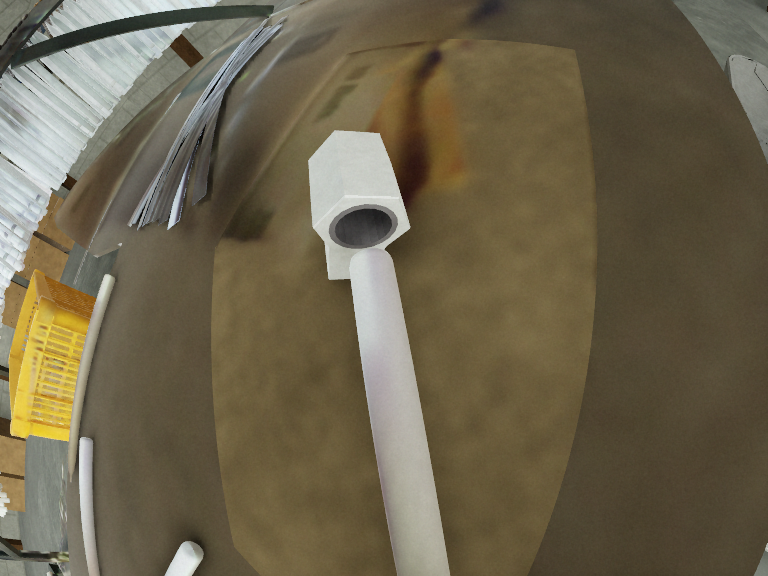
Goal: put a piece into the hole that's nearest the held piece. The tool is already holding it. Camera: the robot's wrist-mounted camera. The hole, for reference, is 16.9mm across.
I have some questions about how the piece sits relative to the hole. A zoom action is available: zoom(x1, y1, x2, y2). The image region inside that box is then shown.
zoom(200, 110, 480, 390)
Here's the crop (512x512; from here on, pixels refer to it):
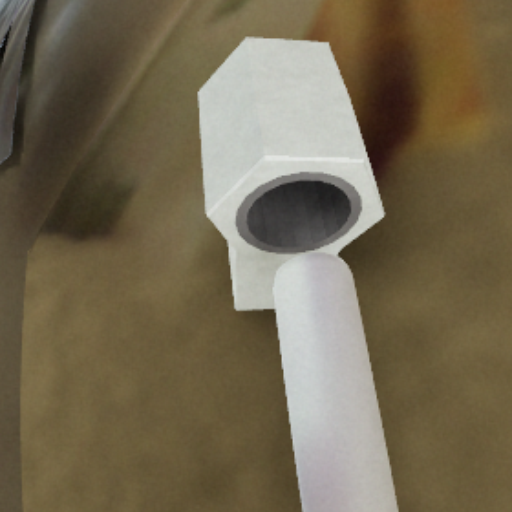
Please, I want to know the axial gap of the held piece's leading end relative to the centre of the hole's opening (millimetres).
11.1 mm
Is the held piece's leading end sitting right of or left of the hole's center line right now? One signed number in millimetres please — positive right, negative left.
0.2
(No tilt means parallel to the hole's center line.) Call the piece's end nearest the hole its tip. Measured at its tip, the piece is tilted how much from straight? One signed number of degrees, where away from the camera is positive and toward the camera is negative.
+2°
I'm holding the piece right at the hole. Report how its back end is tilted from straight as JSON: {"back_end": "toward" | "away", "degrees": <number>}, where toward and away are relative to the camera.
{"back_end": "toward", "degrees": 2}
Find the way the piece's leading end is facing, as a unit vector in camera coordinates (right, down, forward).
[-0.15, -0.86, 0.50]
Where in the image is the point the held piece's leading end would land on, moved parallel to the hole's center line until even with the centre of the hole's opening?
(299, 213)
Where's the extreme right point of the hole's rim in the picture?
(351, 206)
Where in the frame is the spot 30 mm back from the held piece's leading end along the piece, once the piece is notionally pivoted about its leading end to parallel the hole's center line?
(349, 465)
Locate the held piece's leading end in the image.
(311, 271)
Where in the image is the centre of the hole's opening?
(299, 216)
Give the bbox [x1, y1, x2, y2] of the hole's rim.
[246, 180, 350, 247]
